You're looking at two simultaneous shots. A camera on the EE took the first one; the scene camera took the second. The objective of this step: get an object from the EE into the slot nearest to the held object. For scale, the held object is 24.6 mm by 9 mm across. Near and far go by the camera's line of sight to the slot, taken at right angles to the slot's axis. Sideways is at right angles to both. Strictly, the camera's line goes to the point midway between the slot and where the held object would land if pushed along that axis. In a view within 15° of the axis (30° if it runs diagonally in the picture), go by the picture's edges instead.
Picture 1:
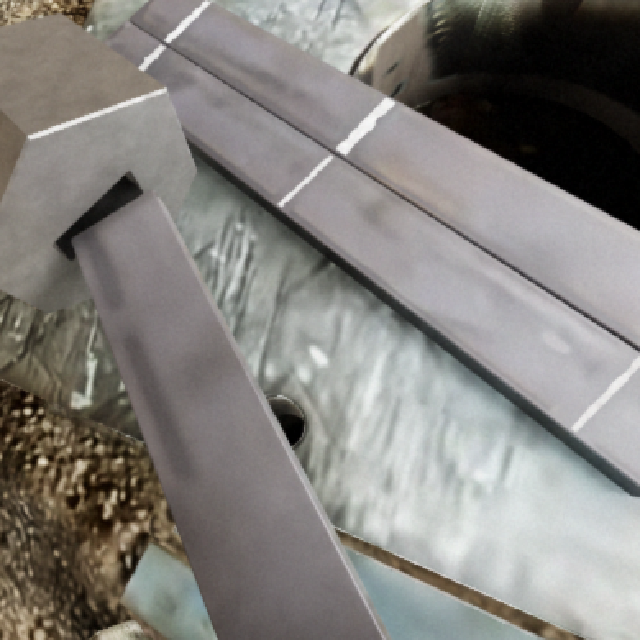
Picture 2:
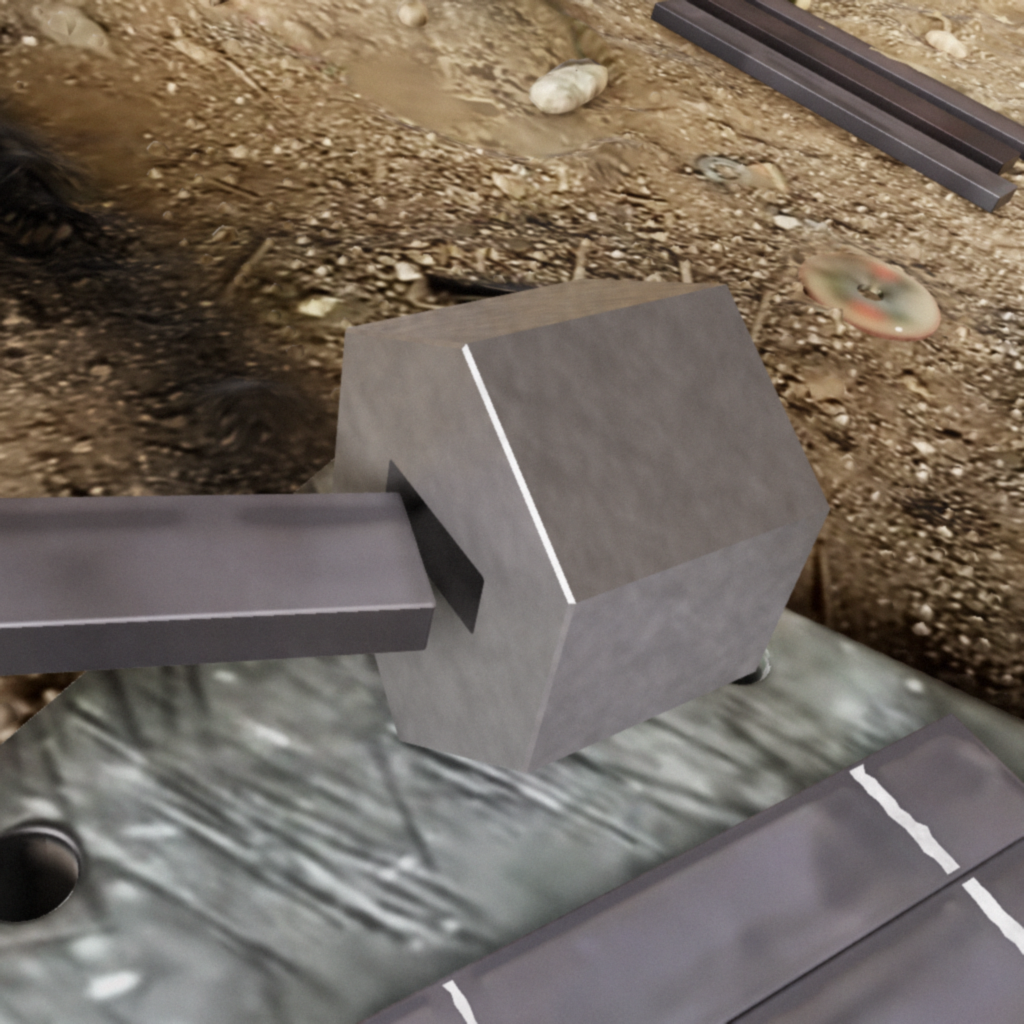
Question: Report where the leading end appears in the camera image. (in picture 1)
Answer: (117, 221)
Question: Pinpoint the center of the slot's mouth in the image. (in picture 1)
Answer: (99, 217)
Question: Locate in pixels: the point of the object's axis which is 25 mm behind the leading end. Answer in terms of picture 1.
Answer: (153, 302)
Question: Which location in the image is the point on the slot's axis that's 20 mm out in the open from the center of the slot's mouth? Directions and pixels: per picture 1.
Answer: (147, 267)
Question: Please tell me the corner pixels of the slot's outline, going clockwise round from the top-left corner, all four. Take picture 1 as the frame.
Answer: (50, 245), (130, 169), (143, 192), (71, 261)
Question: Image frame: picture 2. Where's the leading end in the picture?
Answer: (413, 568)
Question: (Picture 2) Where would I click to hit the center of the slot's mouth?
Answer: (430, 544)
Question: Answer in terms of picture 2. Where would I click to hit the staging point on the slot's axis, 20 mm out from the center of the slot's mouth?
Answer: (304, 584)
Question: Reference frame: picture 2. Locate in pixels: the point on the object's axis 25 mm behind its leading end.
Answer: (235, 574)
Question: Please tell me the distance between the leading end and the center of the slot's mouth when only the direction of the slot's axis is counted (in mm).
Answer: 4 mm
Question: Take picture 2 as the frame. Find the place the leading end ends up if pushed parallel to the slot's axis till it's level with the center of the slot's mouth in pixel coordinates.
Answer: (439, 560)
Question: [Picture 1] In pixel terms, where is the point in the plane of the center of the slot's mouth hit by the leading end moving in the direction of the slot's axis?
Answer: (107, 211)
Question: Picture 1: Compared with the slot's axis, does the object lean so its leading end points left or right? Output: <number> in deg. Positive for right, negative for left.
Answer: 17
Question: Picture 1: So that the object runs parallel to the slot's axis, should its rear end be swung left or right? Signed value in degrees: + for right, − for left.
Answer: 17
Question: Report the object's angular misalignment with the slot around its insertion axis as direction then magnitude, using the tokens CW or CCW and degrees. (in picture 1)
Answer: CCW 3
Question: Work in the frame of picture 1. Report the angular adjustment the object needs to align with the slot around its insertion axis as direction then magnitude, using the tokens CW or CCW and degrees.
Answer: CW 3
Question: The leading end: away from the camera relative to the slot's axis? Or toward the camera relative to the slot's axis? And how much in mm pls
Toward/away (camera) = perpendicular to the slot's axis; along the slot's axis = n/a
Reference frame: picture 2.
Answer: toward, 1 mm
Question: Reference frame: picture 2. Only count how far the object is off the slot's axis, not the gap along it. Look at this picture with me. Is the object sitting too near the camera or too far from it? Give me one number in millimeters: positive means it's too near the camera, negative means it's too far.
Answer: +1 mm
